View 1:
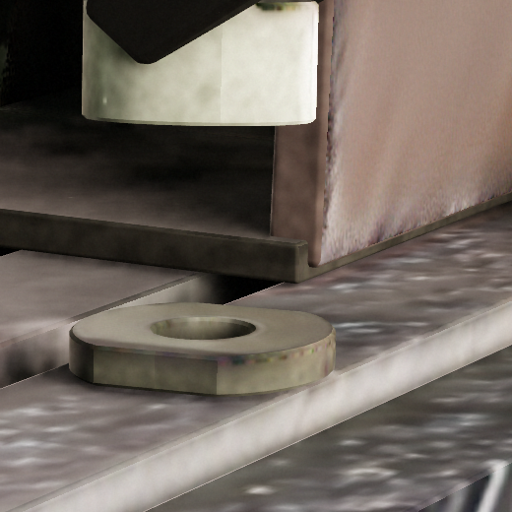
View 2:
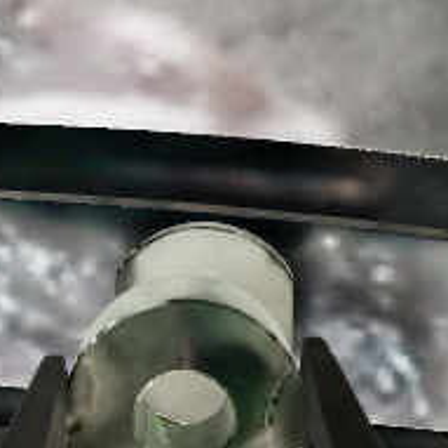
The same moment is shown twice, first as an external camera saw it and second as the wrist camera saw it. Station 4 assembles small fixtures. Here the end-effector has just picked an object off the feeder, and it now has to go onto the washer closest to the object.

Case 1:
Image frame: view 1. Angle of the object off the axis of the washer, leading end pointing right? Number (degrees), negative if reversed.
-1
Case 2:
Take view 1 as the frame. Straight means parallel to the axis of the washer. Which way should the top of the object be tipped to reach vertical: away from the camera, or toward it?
toward
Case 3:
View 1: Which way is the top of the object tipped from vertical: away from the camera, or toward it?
away
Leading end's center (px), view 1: (199,119)
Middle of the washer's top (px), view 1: (202,328)
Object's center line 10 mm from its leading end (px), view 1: (199,61)
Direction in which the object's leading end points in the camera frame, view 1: [-0.02, 1.00, 0.09]
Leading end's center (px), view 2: (184,382)
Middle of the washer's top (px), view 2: (203,330)
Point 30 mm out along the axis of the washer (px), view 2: (189,373)
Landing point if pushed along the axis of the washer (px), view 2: (202,328)
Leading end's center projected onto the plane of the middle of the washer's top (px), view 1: (199,328)
